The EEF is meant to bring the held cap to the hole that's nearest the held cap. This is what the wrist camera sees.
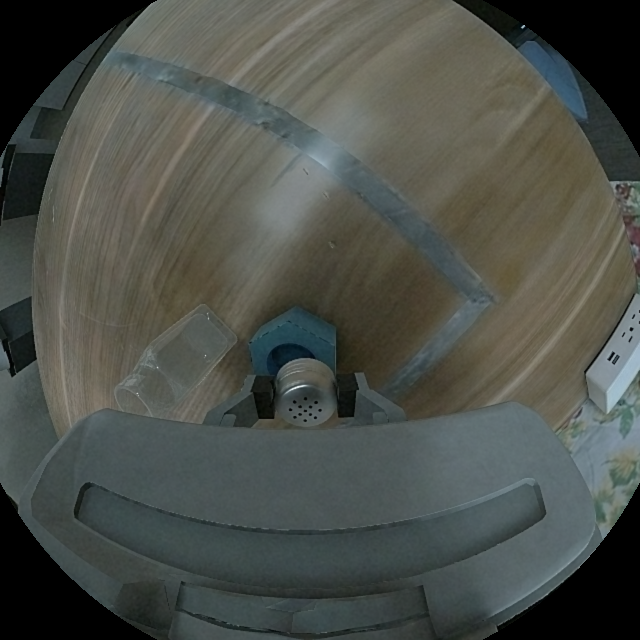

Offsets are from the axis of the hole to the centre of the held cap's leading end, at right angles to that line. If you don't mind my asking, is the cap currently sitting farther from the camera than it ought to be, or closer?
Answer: closer
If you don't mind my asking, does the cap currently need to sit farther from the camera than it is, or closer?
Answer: farther
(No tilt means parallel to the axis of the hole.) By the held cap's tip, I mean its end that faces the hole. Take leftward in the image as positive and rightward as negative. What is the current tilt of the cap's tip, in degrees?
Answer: 6°
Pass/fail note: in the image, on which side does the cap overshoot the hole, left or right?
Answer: Right
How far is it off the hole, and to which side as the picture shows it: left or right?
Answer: 10 mm to the right
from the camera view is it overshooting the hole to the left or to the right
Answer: to the right
